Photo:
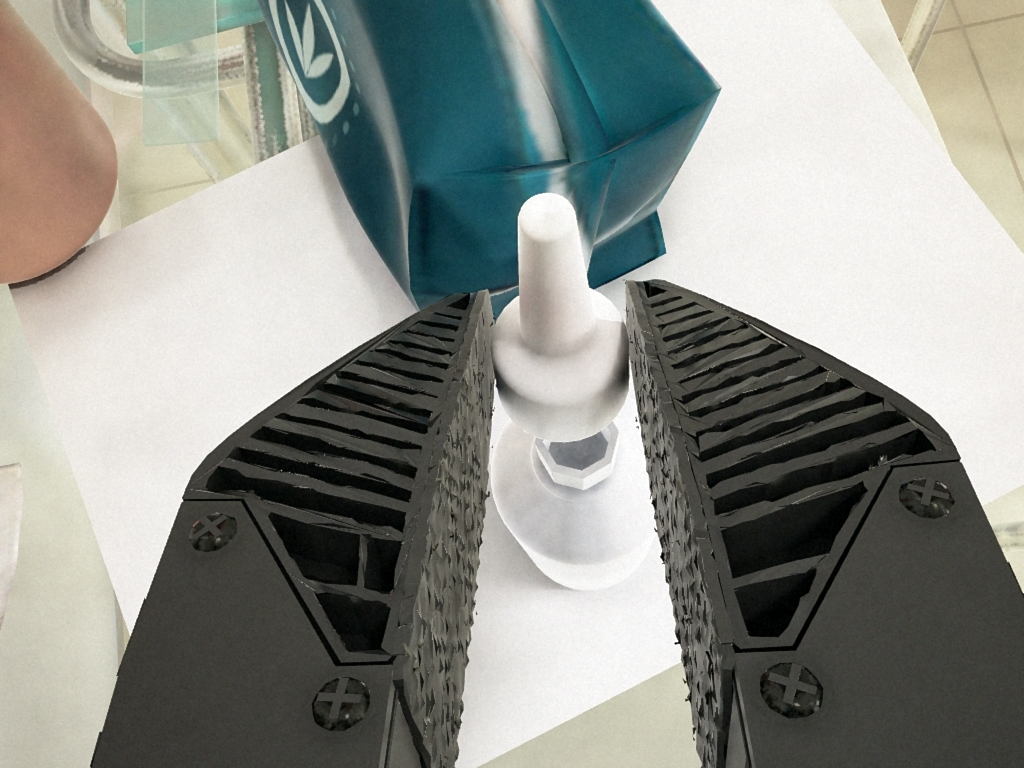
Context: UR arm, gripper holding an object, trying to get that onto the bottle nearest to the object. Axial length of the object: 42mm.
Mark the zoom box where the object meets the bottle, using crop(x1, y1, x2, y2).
crop(320, 140, 740, 560)
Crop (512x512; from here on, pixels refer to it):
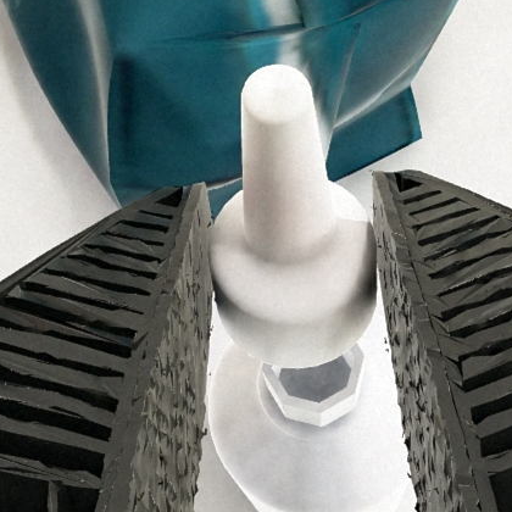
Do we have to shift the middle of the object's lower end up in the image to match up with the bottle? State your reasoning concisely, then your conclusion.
Leading end at (296, 297), bottle at (313, 362)
Gap along the axis ≈ 25.6 mm
Pushed straight on, it lands at (303, 347)
Its miss has a component of 15.1 px up in the image
Scale that way ≈ 6.77 px/mm
Offset = 15.1 / 6.77 = 2.2 mm
Answer: No
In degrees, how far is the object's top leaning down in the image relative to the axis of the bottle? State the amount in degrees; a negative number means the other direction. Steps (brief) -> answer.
Leading end at (296, 297)
30 mm back along its center line: (283, 164)
If it were straight, that would be at (283, 209)
The difference has a component of 46.9 px up in the image
At about 9.65 px/mm, that's 46.9 / 9.65 = 4.9 mm
Its top leans asin(4.9 / 30) = 9° that way, so its leading end points down in the image
Answer: -9
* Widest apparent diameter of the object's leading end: 159 px
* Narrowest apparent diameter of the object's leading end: 142 px
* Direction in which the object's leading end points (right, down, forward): [0.09, 0.43, 0.90]
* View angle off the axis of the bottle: 13°
